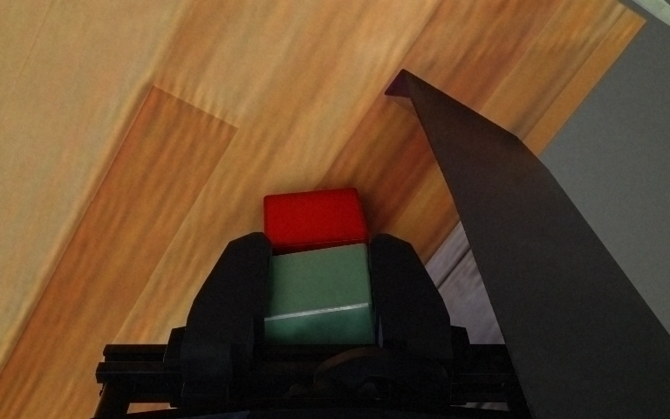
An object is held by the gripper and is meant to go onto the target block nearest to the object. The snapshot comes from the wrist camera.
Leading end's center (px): (321, 293)
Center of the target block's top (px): (320, 282)
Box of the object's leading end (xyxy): [259, 241, 380, 341]
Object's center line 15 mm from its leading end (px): (321, 326)
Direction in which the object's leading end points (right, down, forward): [-0.02, -0.48, 0.88]
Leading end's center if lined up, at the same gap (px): (323, 304)
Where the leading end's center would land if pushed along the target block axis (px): (318, 271)
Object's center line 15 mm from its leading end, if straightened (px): (326, 328)
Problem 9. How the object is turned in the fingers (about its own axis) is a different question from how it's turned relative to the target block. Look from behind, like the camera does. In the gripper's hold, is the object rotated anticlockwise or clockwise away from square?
It's rotated anticlockwise by 9 degrees.
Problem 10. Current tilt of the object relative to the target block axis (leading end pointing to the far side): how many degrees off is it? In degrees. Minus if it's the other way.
3
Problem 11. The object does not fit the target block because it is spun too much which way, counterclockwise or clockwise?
counterclockwise
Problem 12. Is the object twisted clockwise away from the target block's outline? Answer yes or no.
No
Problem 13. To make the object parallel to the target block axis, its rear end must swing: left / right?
Right
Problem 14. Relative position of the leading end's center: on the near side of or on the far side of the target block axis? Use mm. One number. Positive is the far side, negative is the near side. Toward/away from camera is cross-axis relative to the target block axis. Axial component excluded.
-4.1
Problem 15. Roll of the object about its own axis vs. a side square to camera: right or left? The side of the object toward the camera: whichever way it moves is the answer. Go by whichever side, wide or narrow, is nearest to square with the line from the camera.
Left
